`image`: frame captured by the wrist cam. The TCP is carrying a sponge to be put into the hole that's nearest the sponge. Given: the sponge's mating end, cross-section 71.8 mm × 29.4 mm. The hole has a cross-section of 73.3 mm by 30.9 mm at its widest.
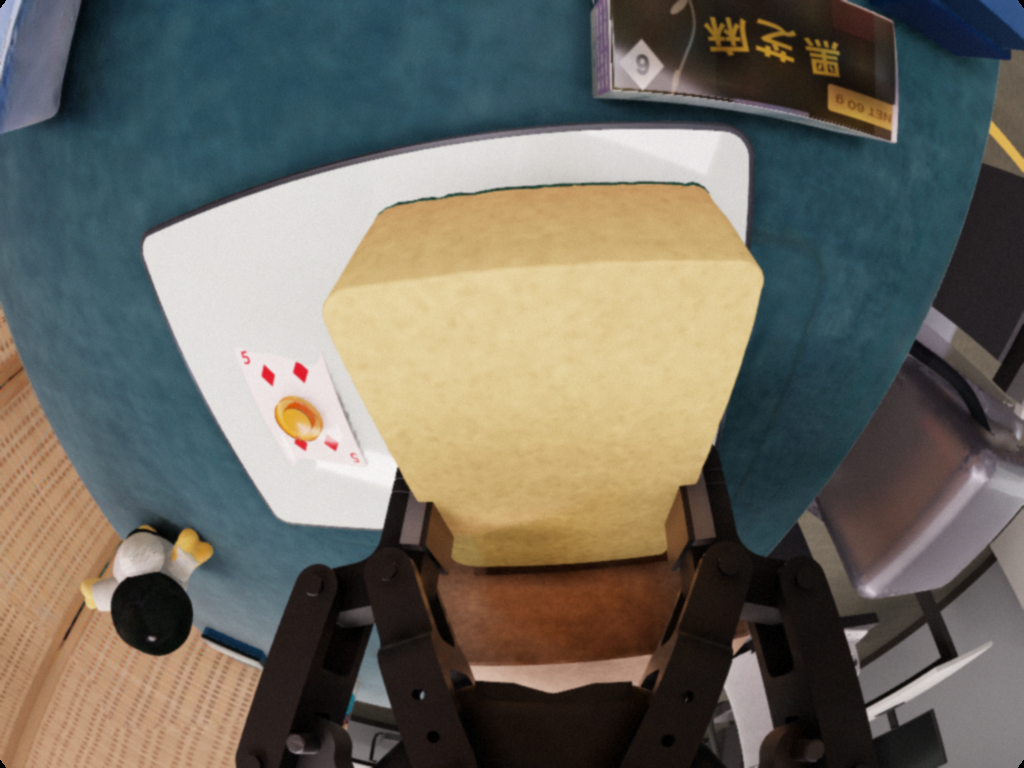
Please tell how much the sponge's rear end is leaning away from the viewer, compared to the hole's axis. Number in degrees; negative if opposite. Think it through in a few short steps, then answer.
If it were straight, the sponge would be seen about 37° from end-on
It's seen about 24° from end-on
Its rear end leans 37 - 24 = 13° toward the viewer, so its leading end points away from the viewer
=> -13

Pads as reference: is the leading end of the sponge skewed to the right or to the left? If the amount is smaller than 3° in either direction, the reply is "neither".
neither

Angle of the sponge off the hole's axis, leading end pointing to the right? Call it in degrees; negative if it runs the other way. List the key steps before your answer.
Leading end at [562, 525]
50 mm back along its center line: [557, 444]
If it were straight, that would be at [556, 412]
The difference has a component of 1.0 px to the right
At about 3.82 px/mm, that's 1.0 / 3.82 = 0.3 mm
Its rear end leans asin(0.3 / 50) = 0° that way
=> 0

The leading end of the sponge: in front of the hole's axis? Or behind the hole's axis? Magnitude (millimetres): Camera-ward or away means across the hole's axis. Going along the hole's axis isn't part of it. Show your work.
Leading end at [562, 525], hole at [578, 533]
Gap along the axis ≈ 5.2 mm
Pushed straight in, it lands at [562, 534]
Its miss has a component of 0.1 px away from the viewer
Scale that way ≈ 2.24 px/mm
Offset = 0.1 / 2.24 = 0.0 mm
=> 0.0 mm

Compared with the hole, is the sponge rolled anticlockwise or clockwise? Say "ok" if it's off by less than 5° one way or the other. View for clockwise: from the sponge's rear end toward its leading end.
ok

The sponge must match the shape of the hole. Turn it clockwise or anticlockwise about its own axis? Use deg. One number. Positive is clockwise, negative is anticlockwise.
-1

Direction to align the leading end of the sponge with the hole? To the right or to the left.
Right

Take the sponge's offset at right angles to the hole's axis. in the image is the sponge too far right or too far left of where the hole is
too far left
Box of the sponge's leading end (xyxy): [468, 485, 659, 567]
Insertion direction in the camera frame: [0.11, 0.82, 0.56]
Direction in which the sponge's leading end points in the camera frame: [0.12, 0.68, 0.73]
